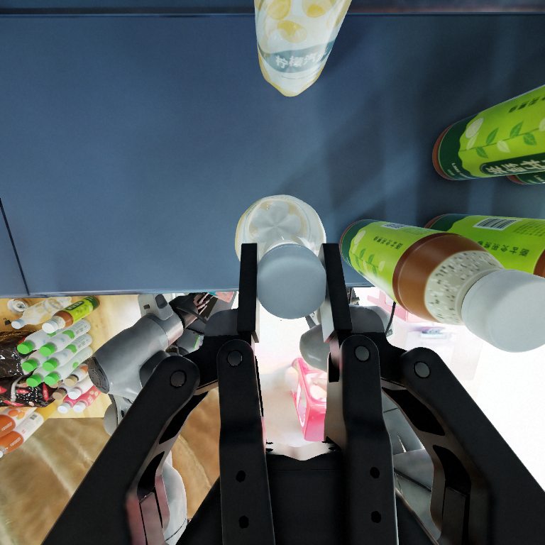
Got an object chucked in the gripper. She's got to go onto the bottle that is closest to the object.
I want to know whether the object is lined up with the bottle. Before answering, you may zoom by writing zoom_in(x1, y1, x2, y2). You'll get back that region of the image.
zoom_in(230, 230, 330, 330)
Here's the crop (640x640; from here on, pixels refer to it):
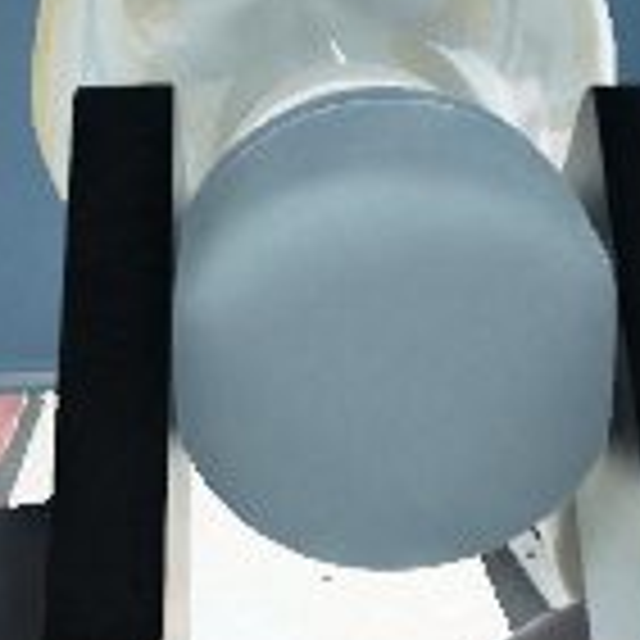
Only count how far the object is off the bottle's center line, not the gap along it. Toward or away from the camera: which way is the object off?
Away from the camera
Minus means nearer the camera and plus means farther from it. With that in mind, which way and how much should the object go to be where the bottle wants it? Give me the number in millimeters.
-2.9 mm
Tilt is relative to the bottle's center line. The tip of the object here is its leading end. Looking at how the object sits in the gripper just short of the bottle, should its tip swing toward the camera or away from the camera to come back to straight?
Its tip should swing 5.3° away from the camera.
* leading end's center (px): [379, 288]
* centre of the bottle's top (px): [363, 233]
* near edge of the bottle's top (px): [323, 69]
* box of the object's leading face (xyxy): [167, 83, 589, 474]
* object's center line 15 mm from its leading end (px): [400, 382]
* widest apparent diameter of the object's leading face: 423 px
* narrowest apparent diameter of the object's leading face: 387 px
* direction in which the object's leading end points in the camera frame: [-0.02, -0.38, 0.93]
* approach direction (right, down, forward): [-0.01, -0.29, 0.96]
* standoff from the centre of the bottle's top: 4.6 mm
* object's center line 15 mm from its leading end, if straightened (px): [397, 362]
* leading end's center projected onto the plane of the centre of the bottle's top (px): [374, 270]
